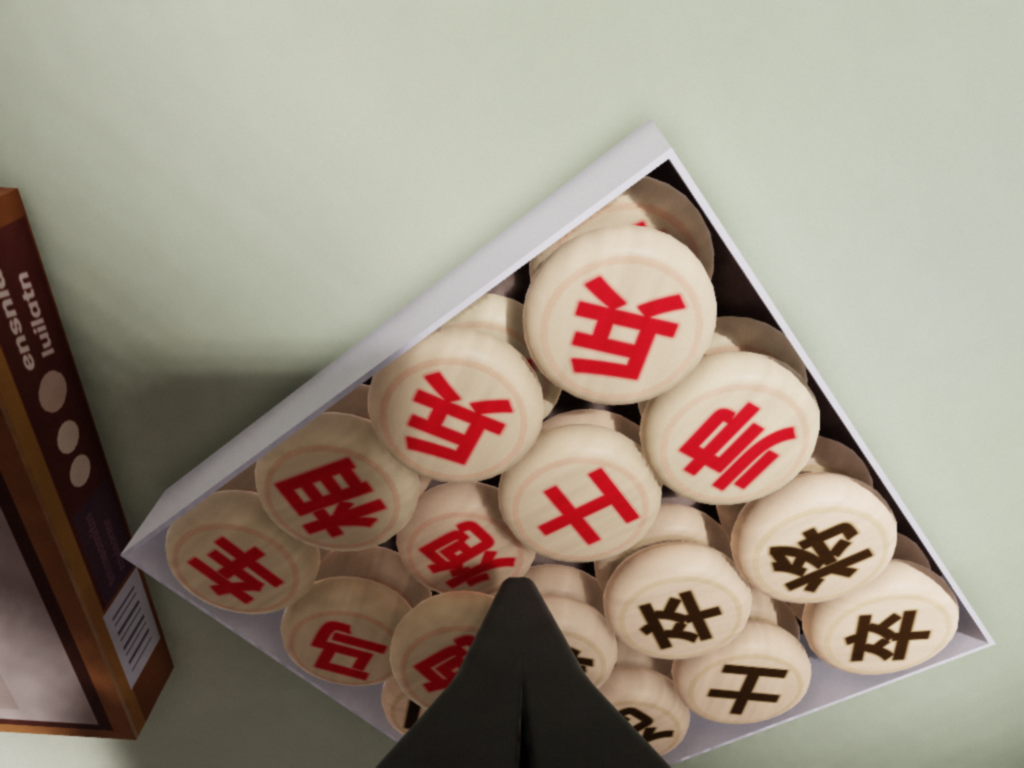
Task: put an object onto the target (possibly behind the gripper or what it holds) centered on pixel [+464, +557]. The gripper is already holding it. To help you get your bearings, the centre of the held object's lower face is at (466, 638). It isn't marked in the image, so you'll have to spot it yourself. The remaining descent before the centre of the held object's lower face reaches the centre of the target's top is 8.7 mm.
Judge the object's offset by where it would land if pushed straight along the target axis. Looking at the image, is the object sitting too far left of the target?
No
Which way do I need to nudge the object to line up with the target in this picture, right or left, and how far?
Left, 2.0 mm
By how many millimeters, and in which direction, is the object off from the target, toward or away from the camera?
12.0 mm away from the camera
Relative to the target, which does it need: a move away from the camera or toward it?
toward
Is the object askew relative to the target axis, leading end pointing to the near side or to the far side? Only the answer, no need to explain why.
far side
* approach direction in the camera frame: [0.03, -0.53, 0.85]
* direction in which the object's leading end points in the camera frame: [0.02, -0.42, 0.91]
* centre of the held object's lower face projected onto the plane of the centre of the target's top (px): (470, 601)
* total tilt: 7 degrees
